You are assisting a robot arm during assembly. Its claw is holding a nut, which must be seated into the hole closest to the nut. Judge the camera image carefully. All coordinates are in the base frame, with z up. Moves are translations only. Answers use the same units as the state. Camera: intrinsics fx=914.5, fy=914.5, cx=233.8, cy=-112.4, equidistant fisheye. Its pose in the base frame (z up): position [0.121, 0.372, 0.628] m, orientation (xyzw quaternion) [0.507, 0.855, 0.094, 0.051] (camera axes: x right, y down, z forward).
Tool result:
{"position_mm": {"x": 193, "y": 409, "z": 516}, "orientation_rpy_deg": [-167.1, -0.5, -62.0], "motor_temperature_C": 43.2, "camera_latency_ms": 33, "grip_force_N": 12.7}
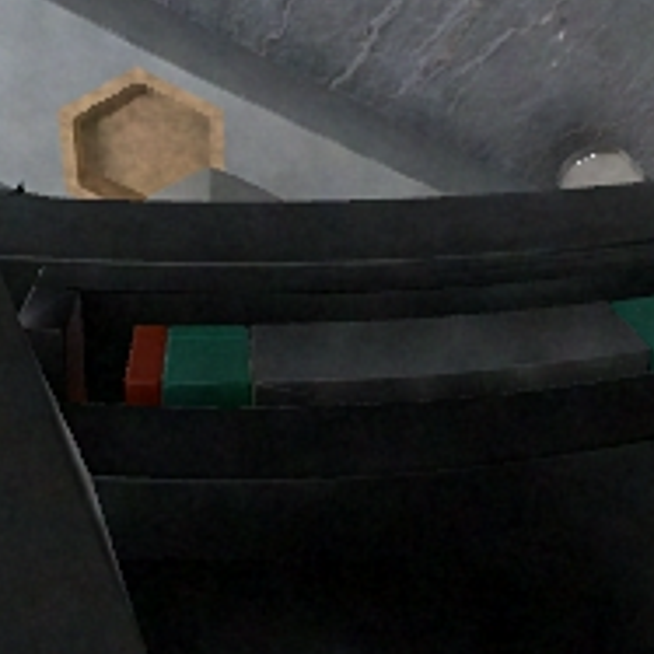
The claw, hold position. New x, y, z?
{"x": 193, "y": 409, "z": 516}
